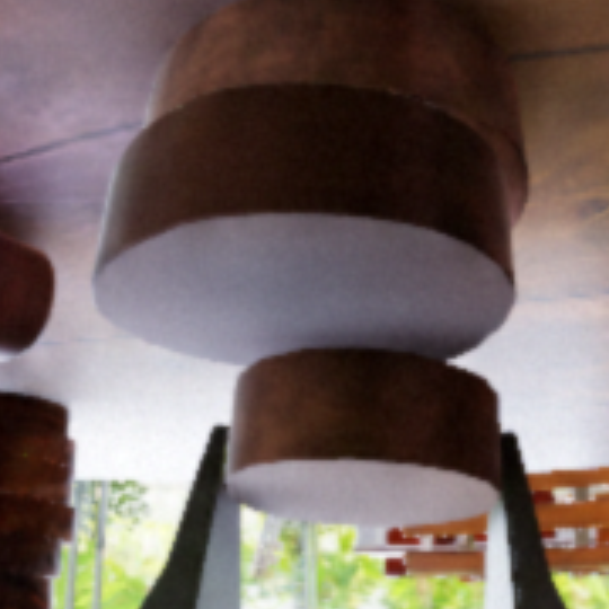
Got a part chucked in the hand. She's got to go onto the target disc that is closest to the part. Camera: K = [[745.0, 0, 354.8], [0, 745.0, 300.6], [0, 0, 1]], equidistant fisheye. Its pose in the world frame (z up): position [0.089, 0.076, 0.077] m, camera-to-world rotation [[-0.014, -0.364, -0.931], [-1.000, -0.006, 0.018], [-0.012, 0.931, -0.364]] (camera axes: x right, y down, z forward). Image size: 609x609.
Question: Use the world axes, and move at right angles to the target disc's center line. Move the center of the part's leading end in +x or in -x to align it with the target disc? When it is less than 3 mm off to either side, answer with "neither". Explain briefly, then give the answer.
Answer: Move right ≈ -9.2 mm, along [-0.04, -1.00, 0.00]
Move away from the camera ≈ -34.3 mm, along [-1.00, 0.04, 0.00]
x: -9.2 × -0.04 + -34.3 × -1.0 = 34.7 mm
So: +x

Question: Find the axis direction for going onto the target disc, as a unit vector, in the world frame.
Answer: [0.00, 0.00, -1.00]

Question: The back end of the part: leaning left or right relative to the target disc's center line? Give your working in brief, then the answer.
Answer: Leading end at (364, 405)
10 mm back along its center line: (362, 455)
If it were straight, that would be at (363, 456)
The difference has a component of 1.8 px left
At about 5.32 px/mm, that's 1.8 / 5.32 = 0.3 mm
Its back end leans asin(0.3 / 10) = 2° that way, so its leading end points right
So: left

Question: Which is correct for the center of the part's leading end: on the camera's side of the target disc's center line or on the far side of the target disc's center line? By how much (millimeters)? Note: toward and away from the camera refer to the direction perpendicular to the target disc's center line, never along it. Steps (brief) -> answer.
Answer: Leading end at (364, 405), target disc at (311, 317)
Gap along the axis ≈ 5.3 mm
Pushed straight on, it lands at (364, 379)
Its miss has a component of 59.5 px away from the camera
Scale that way ≈ 1.74 px/mm
Offset = 59.5 / 1.74 = 34.2 mm
So: far side, 34.2 mm

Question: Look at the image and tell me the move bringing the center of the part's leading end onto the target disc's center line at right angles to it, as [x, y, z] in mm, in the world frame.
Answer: [34.6, 7.9, 0.0]

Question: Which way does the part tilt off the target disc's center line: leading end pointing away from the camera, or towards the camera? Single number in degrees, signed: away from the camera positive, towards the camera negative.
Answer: 6

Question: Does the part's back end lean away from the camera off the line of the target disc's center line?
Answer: no

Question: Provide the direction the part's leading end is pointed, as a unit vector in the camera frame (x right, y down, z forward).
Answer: [0.04, -0.89, 0.46]

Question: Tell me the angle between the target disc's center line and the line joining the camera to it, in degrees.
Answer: 70 degrees

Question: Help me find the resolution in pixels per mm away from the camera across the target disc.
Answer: 2.3

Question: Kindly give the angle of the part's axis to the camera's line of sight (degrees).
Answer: 71 degrees
